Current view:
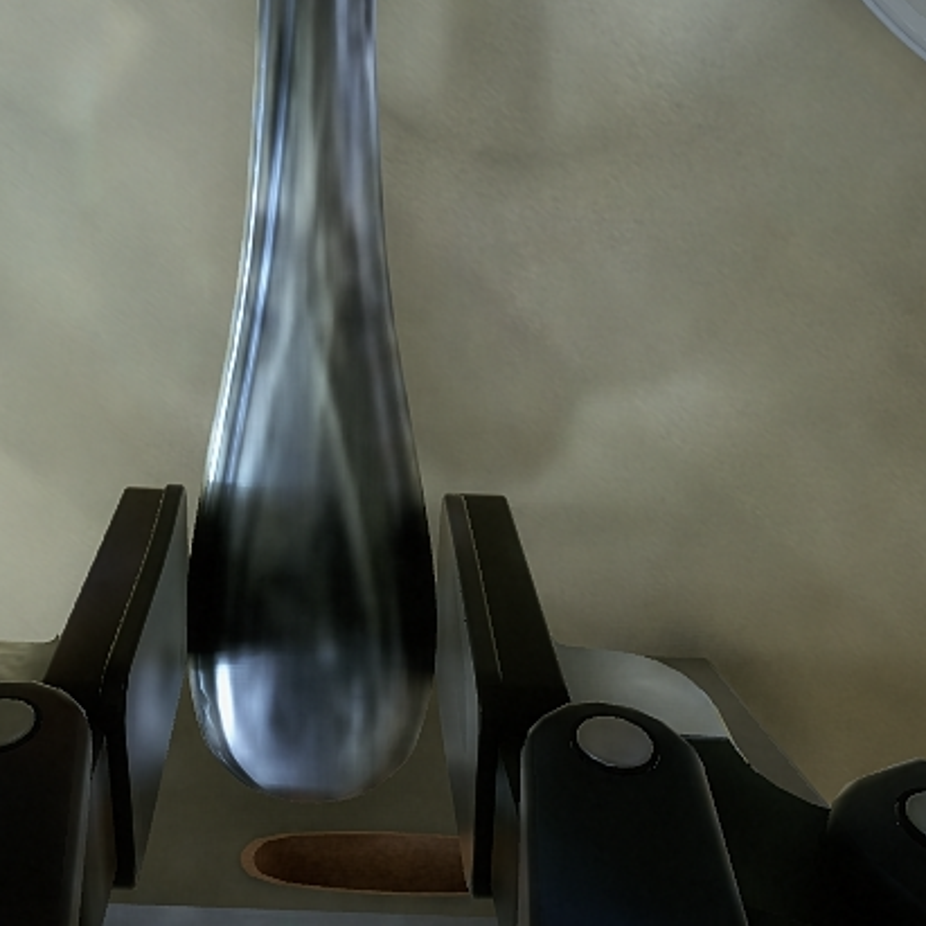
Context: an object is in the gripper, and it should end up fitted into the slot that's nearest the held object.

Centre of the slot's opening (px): [393, 862]
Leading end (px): [307, 799]
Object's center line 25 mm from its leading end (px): [311, 590]
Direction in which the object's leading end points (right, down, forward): [-0.01, 0.99, 0.13]
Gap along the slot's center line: 6.6 mm
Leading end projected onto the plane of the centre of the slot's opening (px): [307, 851]
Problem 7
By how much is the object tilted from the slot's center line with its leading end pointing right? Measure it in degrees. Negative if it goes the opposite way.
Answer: -1
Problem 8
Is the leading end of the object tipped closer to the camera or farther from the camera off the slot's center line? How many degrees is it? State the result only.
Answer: 3° closer
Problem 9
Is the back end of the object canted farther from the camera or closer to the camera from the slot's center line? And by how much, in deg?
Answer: 3° farther
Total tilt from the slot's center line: 3°
